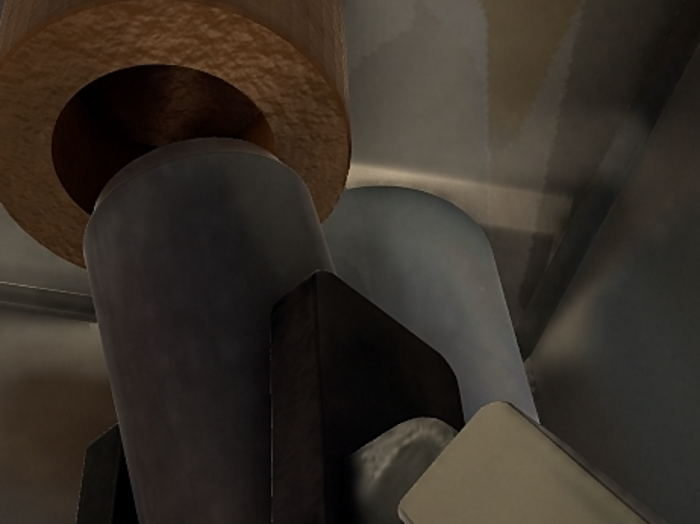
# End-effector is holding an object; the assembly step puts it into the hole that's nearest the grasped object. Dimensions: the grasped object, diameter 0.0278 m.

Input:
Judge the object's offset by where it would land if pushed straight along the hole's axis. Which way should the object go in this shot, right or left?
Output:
It should go left.
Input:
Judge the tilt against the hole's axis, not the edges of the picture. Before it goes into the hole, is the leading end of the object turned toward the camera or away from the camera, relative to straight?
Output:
toward
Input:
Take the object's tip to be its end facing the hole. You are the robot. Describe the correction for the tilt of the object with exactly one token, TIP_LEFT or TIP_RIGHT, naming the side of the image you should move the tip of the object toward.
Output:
TIP_RIGHT
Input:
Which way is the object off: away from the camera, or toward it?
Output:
toward
